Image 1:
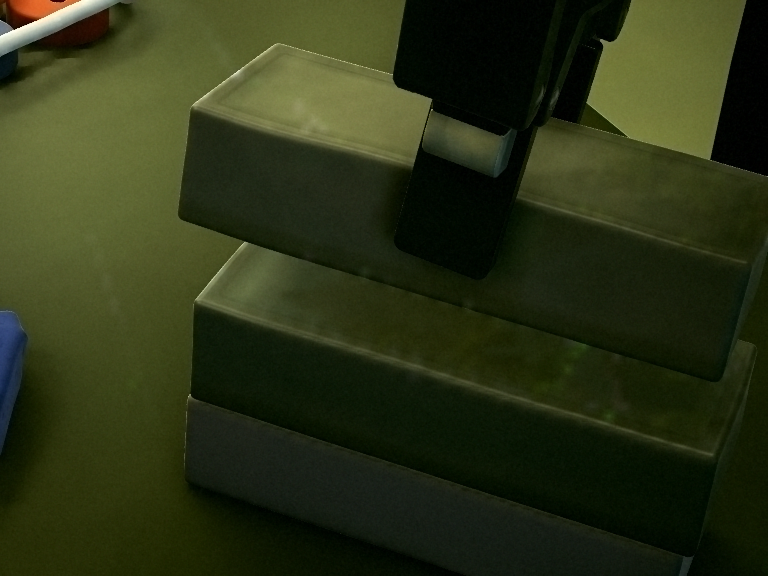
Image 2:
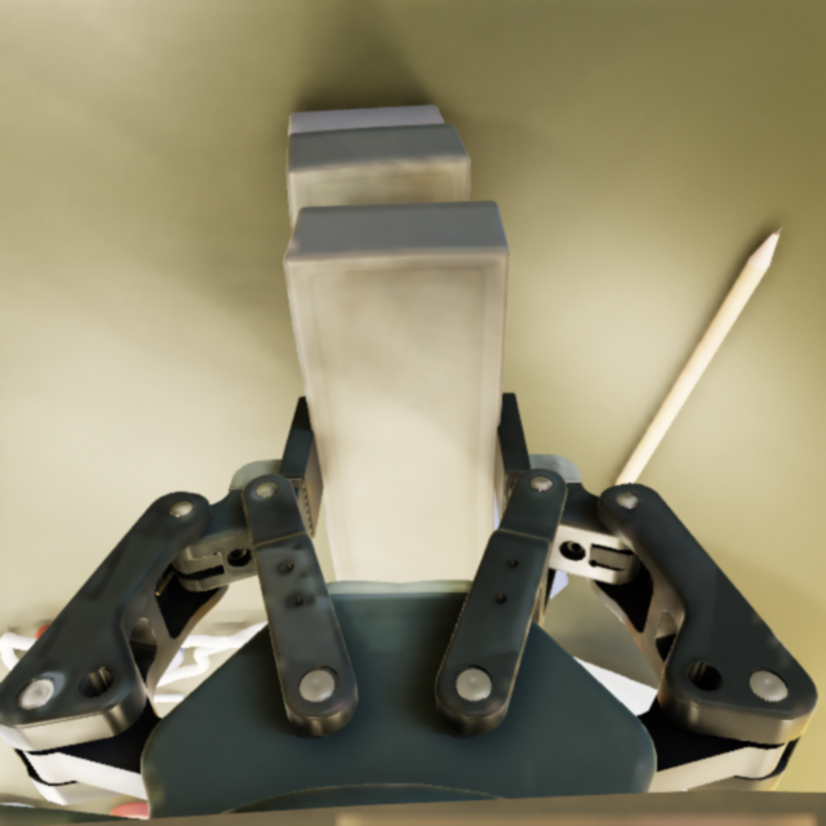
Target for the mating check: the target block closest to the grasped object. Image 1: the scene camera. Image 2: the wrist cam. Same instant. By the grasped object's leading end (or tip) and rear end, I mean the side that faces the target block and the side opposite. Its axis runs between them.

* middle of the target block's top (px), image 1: [479, 322]
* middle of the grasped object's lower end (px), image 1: [470, 259]
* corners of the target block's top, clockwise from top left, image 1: [277, 204], [763, 341], [718, 461], [190, 302]
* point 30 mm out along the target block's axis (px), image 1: [496, 213]
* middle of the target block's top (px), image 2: [389, 355]
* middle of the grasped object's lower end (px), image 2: [407, 398]
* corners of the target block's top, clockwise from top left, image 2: [281, 168], [472, 155], [462, 483], [331, 496]
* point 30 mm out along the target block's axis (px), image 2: [398, 415]
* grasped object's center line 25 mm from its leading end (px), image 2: [407, 453]
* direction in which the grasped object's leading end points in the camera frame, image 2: [-0.01, -0.63, 0.77]
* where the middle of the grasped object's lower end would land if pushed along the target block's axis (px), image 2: [401, 363]
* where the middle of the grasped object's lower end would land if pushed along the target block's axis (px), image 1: [460, 325]
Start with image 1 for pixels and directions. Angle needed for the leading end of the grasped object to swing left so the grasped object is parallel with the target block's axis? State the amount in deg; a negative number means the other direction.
-2
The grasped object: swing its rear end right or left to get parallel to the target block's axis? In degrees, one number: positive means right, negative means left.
-2
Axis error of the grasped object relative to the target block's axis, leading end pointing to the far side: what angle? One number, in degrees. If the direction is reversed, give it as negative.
-6
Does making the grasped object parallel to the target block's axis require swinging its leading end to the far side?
yes
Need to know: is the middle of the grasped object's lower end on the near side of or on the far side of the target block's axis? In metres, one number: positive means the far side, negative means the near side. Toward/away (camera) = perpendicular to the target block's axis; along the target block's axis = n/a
-0.0028
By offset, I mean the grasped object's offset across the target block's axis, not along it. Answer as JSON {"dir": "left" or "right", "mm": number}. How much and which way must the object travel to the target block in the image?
{"dir": "right", "mm": 4.2}
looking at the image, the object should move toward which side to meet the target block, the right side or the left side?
the right side
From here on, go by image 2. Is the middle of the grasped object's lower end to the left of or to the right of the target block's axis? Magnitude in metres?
right, 0.0034 m
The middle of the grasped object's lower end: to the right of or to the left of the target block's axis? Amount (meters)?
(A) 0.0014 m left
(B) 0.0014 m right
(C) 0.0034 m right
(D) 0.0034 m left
C
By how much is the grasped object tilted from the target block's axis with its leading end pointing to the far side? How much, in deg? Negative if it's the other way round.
2
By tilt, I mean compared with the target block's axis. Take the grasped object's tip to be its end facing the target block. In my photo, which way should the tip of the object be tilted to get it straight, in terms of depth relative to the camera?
Toward the camera
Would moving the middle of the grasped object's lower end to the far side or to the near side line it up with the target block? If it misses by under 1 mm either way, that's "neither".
near side
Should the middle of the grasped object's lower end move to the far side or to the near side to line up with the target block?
near side
